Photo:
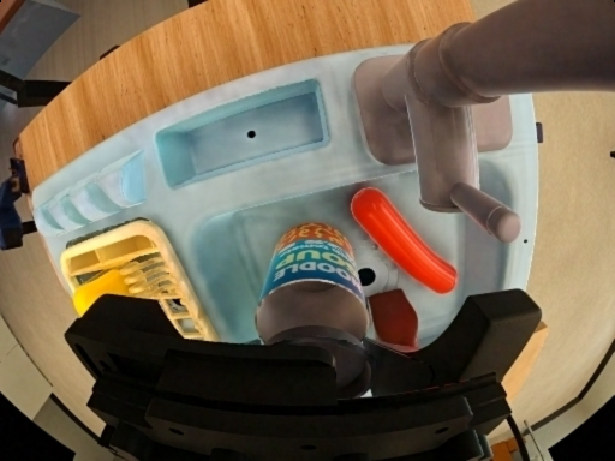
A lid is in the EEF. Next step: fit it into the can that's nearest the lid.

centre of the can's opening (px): [311, 326]
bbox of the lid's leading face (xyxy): [258, 325, 366, 392]
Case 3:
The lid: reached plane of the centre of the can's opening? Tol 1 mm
no
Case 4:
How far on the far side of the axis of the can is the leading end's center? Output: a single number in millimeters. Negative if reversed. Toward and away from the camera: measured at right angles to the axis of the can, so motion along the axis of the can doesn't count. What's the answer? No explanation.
17.2
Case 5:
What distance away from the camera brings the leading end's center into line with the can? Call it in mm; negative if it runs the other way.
-17.2
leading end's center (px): [312, 364]
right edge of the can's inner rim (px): [367, 326]
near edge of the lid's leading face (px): [313, 325]
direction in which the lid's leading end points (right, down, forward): [0.00, -0.37, 0.93]
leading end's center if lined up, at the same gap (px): [311, 342]
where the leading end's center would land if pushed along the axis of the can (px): [312, 348]
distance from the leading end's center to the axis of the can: 17.2 mm
